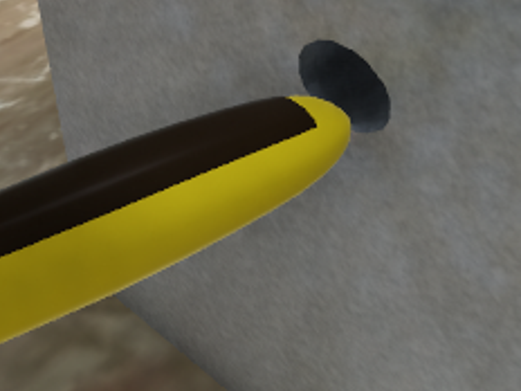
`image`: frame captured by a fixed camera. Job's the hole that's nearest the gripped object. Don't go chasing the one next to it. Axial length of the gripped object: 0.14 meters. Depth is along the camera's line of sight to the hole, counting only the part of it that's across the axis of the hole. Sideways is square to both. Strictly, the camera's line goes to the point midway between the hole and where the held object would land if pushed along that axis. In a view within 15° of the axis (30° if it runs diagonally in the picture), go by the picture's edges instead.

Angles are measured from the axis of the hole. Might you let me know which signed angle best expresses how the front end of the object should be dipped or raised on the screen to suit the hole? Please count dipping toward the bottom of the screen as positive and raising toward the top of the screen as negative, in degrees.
-10.8°
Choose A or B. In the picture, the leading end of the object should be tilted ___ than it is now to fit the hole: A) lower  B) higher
B
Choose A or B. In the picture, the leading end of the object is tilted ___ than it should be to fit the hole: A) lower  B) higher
A
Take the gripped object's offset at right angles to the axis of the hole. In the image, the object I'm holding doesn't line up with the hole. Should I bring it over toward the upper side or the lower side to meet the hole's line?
upper
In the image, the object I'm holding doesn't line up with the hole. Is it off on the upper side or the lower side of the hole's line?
lower
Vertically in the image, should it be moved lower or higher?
Higher
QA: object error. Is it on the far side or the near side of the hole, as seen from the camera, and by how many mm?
Near side, 2.0 mm
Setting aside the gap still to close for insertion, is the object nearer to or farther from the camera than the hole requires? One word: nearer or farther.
nearer
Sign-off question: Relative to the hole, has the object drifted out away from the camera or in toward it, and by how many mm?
In toward the camera, 2.0 mm
